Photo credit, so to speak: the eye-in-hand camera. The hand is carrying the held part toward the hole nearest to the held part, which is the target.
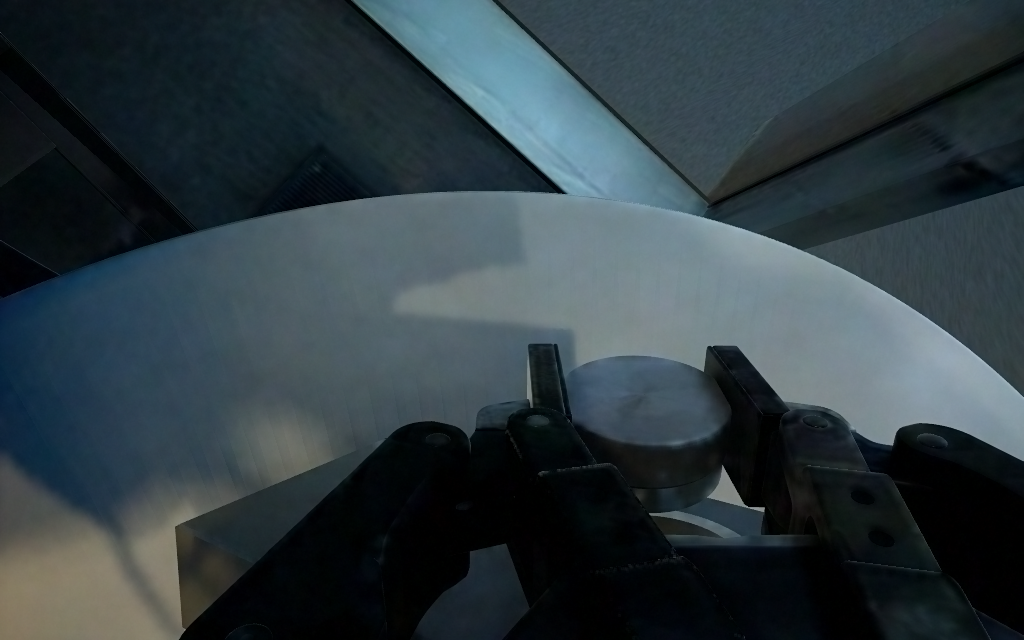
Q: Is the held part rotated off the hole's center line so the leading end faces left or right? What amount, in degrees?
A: 0 degrees
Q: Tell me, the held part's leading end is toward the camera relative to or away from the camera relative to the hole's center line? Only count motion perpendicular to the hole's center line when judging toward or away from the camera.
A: Away
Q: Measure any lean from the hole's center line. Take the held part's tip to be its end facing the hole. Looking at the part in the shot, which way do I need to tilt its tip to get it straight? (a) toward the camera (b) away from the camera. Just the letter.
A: a
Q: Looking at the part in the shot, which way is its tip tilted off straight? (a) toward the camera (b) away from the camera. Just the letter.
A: b
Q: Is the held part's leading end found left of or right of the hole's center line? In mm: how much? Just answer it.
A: Left, 5.8 mm
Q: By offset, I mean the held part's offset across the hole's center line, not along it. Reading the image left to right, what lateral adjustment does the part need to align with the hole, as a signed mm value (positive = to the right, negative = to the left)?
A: +5.8 mm
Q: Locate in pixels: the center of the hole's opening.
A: (657, 555)
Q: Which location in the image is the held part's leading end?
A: (638, 459)
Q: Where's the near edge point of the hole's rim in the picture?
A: (655, 604)
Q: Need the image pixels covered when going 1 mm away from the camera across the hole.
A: 2.1
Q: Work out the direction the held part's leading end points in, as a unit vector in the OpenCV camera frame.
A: [0.02, 0.91, 0.42]
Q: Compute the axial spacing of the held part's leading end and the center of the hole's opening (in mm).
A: 22.0 mm
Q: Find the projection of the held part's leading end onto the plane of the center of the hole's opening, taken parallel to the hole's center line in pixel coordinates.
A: (633, 545)
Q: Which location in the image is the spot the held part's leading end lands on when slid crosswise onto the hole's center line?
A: (663, 467)
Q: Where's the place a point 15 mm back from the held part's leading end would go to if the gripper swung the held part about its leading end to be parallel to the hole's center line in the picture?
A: (642, 398)
